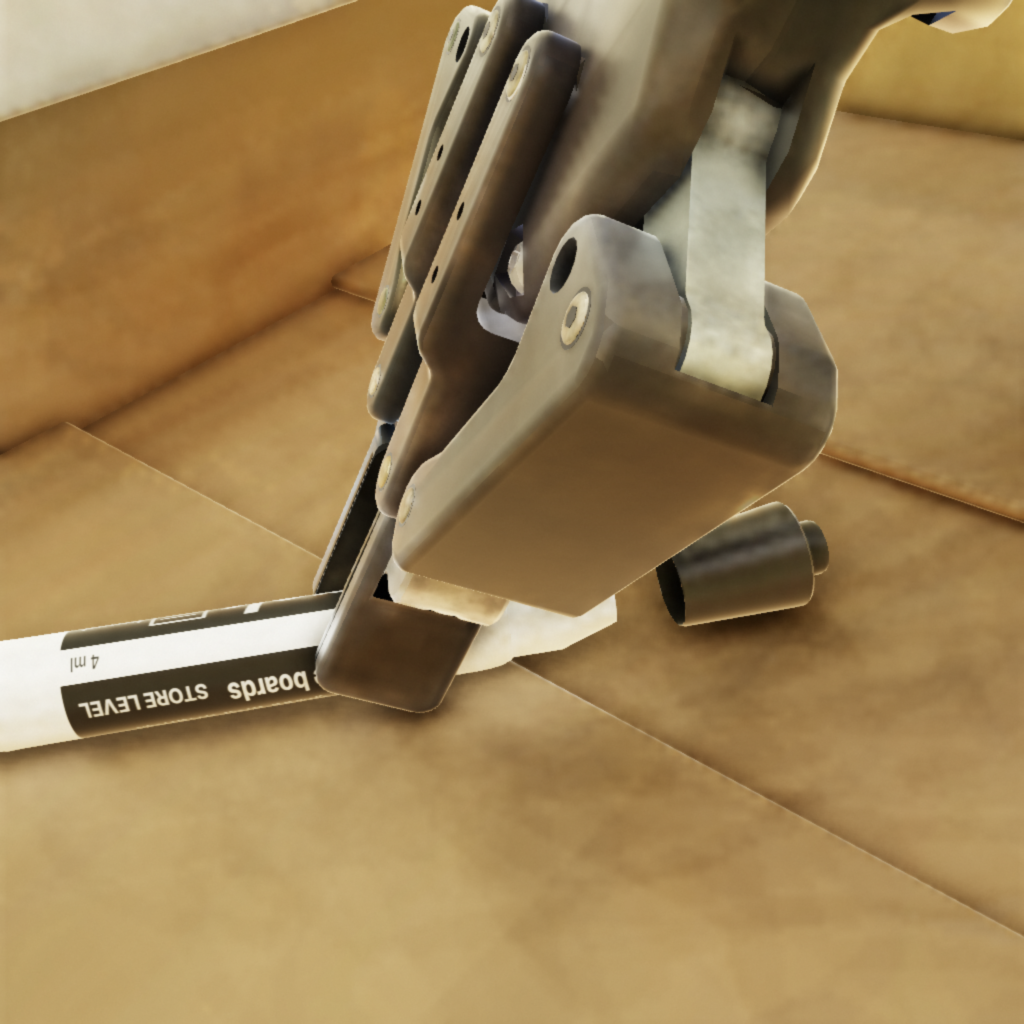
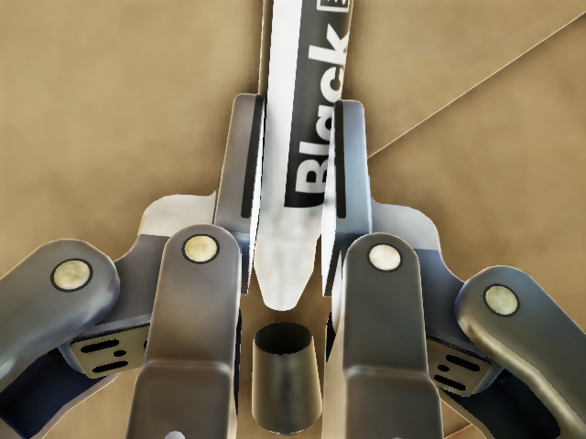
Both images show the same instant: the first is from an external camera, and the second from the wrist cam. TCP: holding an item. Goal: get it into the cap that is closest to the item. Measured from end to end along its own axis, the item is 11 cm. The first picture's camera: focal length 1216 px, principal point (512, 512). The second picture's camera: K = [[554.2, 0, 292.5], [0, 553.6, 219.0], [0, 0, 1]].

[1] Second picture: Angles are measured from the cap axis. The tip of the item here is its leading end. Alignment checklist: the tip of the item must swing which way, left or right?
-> right
